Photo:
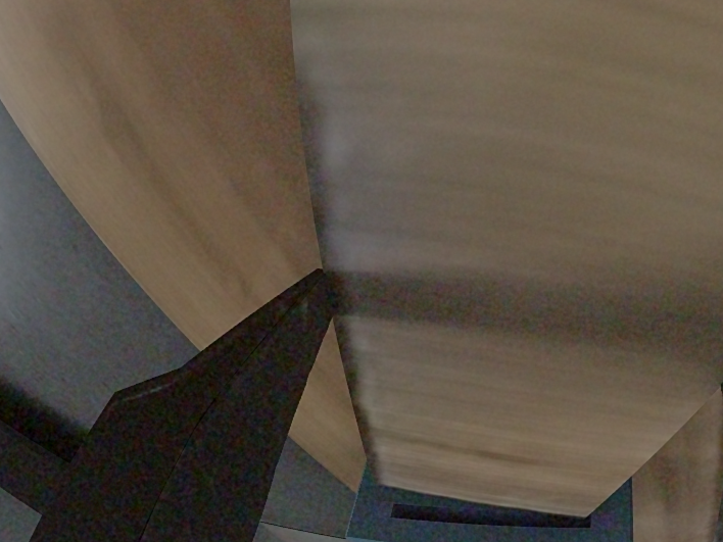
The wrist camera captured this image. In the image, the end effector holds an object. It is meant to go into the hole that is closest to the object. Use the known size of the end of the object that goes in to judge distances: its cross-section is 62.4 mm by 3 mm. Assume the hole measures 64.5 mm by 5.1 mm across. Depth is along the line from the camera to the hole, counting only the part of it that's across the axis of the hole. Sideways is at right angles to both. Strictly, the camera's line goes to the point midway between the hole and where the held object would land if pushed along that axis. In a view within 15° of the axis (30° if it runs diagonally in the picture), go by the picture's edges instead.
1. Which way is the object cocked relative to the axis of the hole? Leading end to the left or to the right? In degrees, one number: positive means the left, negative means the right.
13.4
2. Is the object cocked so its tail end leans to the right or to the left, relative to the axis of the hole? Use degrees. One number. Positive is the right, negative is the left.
13.4
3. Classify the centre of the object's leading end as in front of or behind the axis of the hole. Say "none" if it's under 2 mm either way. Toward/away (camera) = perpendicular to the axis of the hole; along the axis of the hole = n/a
none
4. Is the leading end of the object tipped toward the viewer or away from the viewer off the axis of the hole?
Away
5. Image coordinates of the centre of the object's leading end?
(480, 499)
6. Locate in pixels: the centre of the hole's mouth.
(486, 517)
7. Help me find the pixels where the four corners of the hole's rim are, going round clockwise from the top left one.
(393, 503), (591, 512), (590, 527), (390, 517)
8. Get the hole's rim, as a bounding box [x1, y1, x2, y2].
[390, 503, 591, 527]
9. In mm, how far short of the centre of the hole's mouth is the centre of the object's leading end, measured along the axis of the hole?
13.7 mm
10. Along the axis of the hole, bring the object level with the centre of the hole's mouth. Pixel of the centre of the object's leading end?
(488, 517)
